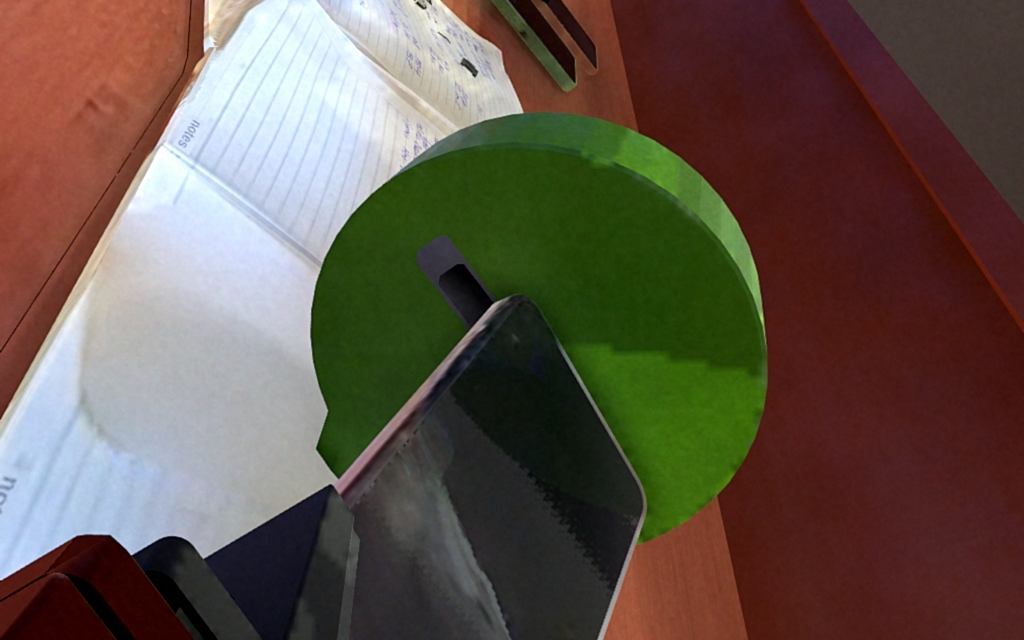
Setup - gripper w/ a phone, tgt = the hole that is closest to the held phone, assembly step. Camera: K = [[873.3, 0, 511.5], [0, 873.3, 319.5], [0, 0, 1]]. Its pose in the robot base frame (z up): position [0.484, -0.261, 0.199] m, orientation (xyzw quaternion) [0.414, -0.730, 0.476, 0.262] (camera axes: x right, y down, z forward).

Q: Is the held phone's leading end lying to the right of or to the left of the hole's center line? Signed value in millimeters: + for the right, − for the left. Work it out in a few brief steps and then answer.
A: Leading end at [578, 399], hole at [526, 372]
Gap along the axis ≈ 5.1 mm
Pushed straight in, it lands at [580, 391]
Its miss has a component of 57.1 px to the right
Scale that way ≈ 3.41 px/mm
Offset = 57.1 / 3.41 = 16.7 mm
=> 16.7

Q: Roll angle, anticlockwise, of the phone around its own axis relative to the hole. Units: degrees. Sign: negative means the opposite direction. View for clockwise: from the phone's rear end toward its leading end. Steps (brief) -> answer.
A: Across its leading end, its midline runs from [520, 300] to [633, 493]
Matched to the hole, that would run from [510, 304] to [643, 490]
So it's rolled about 6° clockwise
=> -6

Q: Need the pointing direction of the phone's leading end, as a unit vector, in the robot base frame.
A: [0.19, -0.97, 0.12]

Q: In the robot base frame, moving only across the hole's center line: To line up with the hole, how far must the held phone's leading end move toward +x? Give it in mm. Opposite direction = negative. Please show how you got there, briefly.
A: Move to the right ≈ -16.7 mm, along [-0.77, -0.20, 0.60]
Move away from the viewer ≈ 0.3 mm, along [-0.58, -0.15, -0.80]
x: -16.7 × -0.77 + 0.3 × -0.58 = 12.7 mm
=> 12.7

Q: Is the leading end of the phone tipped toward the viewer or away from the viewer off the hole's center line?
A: toward

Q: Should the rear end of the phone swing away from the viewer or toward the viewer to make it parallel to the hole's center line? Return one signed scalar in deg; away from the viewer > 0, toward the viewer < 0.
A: -3

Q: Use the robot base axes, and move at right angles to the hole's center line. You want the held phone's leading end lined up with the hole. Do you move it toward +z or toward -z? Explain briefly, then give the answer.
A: Move to the right ≈ -16.7 mm, along [-0.77, -0.20, 0.60]
Move away from the viewer ≈ 0.3 mm, along [-0.58, -0.15, -0.80]
z: -16.7 × 0.6 + 0.3 × -0.8 = -10.3 mm
=> -z

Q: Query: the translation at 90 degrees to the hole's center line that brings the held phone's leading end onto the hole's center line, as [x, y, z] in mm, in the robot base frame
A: [12.8, 3.4, -10.3]

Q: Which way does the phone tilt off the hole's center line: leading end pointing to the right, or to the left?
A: right

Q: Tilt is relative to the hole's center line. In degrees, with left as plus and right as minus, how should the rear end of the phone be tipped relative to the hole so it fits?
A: -7°
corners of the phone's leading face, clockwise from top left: [506, 305], [533, 294], [647, 489], [619, 497]
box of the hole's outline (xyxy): [434, 261, 614, 475]
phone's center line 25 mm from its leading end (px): [552, 446]
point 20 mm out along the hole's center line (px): [512, 407]
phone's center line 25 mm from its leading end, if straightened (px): [564, 446]
